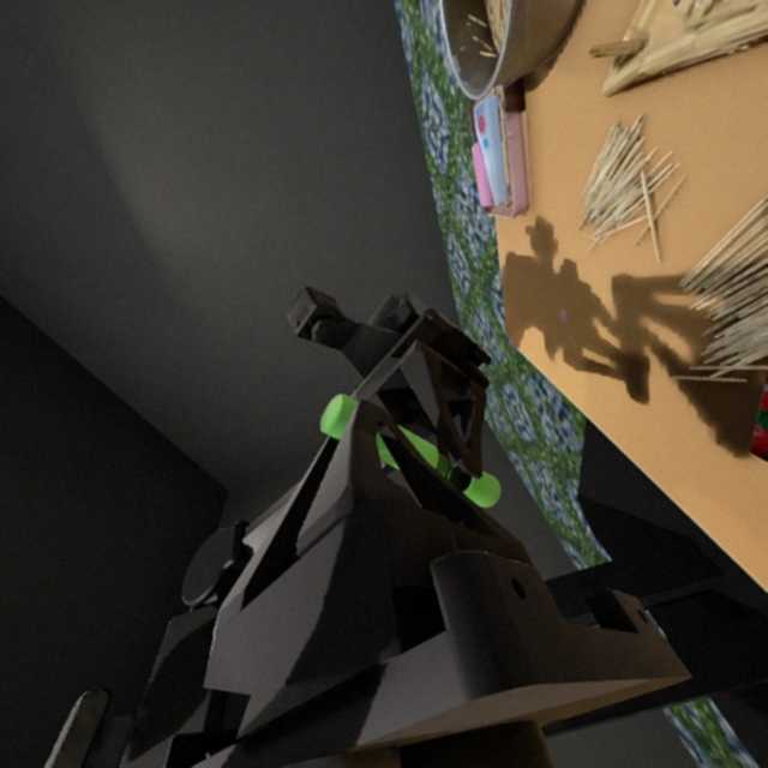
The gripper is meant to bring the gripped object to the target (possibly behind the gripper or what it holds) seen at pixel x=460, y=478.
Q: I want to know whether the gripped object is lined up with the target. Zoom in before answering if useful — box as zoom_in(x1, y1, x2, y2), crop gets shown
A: zoom_in(330, 400, 480, 550)
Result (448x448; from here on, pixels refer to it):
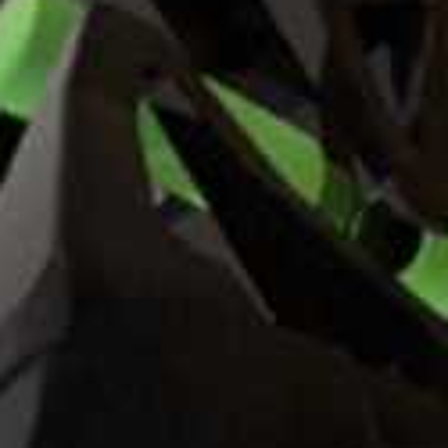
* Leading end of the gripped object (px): (325, 207)
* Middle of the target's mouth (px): (389, 235)
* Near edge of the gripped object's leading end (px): (351, 219)
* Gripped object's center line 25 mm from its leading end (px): (221, 152)
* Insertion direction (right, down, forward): [0.77, 0.45, 0.46]
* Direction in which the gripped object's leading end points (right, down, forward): [0.77, 0.49, 0.42]
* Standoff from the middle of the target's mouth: 17 mm
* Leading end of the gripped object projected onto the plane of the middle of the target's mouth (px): (387, 237)
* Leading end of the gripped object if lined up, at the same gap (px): (326, 205)
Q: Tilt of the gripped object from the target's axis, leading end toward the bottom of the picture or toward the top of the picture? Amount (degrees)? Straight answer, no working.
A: 2° down
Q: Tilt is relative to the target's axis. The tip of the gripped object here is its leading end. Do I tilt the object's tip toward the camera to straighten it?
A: No.
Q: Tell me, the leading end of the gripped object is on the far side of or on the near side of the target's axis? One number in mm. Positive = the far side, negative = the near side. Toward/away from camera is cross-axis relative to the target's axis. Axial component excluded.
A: 0
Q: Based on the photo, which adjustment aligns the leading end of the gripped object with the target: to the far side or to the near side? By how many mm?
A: 0 mm
